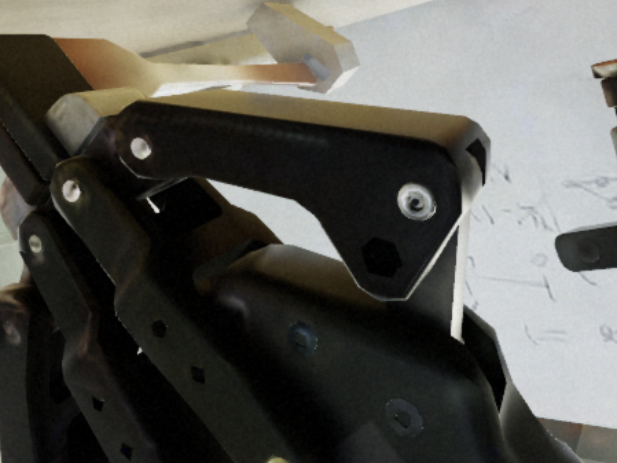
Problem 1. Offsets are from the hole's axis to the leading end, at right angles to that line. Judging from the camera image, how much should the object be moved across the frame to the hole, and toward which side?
1 mm toward the right
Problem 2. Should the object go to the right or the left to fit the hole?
It should go to the right.
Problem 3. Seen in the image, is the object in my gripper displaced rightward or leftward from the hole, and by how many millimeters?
Leftward, 1 mm
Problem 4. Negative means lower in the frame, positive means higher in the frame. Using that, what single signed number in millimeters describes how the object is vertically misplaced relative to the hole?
-3 mm
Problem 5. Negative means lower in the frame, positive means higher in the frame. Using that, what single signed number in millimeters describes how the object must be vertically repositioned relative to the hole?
+3 mm
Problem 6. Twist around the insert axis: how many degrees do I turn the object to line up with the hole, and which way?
15°, counterclockwise
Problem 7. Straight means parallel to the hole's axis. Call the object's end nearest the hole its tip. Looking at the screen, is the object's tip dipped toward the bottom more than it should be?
Yes
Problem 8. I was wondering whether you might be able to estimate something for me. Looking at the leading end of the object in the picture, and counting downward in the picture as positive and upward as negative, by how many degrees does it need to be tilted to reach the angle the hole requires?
-4°
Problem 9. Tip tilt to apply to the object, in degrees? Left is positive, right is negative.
+13°
